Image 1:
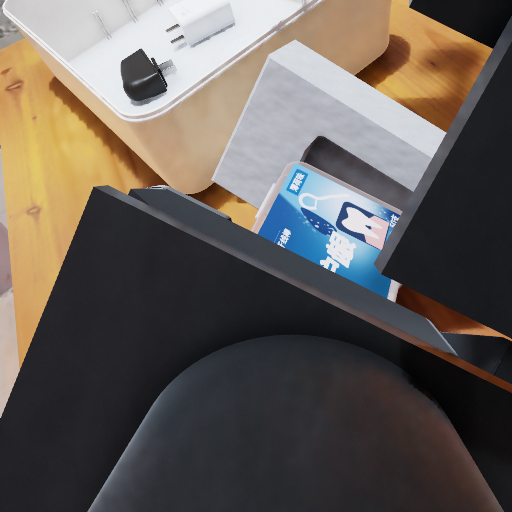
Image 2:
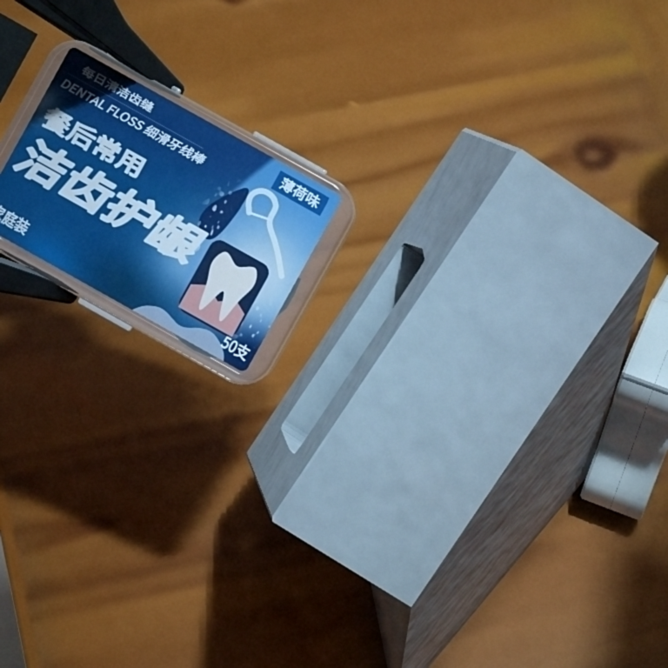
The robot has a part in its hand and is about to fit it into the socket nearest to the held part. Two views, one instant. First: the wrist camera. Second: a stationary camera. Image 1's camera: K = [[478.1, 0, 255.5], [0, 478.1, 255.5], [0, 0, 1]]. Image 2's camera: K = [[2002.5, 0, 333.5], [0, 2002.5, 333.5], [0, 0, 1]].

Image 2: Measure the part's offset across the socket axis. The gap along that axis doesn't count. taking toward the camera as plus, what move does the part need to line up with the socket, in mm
+0.8 mm

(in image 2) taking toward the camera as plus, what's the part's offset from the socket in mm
-0.8 mm

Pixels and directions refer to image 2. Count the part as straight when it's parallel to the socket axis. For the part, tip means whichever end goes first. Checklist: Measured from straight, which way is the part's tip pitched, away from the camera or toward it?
The tip is pitched 14° toward the camera.

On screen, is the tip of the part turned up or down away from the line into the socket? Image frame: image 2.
up

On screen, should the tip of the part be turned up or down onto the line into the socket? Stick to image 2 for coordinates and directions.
down

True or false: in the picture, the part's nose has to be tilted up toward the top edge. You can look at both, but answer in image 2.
False

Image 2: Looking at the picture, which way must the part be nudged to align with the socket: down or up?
Down
